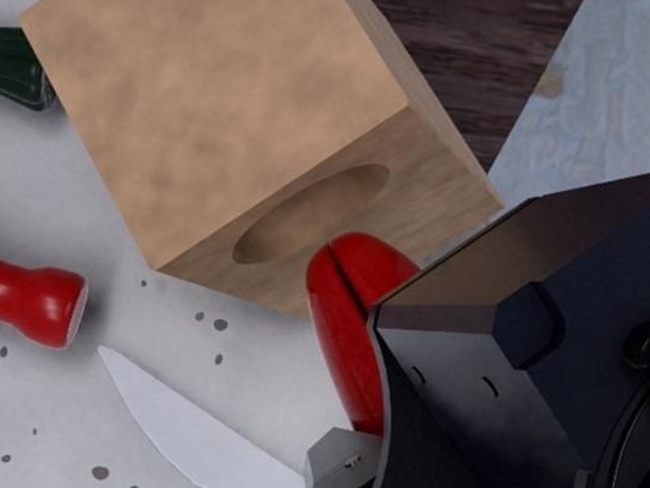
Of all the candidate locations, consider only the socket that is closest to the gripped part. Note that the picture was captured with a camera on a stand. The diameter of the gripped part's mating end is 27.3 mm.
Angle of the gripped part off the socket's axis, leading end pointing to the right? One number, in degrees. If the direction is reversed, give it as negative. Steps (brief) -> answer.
Leading end at (329, 241)
10 mm back along its center line: (361, 291)
If it were straight, that would be at (358, 291)
The difference has a component of 2.6 px to the right
At about 6.0 px/mm, that's 2.6 / 6.0 = 0.4 mm
Its rear end leans asin(0.4 / 10) = 2° that way, so its leading end points to the left
Final answer: -2
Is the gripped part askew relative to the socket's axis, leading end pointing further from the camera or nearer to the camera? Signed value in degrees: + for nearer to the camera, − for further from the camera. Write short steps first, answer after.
If it were straight, the gripped part would be seen about 75° from end-on
It's seen about 86° from end-on
Its rear end leans 86 - 75 = 11° further from the camera, so its leading end points nearer to the camera
Final answer: 11
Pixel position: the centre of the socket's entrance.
(311, 215)
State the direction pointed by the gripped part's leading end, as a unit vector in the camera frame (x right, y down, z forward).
[-0.53, -0.83, 0.16]
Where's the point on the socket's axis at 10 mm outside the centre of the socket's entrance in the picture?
(340, 265)
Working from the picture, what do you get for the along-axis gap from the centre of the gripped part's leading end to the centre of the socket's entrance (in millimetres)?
5.5
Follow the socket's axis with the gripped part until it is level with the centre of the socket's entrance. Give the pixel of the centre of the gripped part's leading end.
(313, 214)
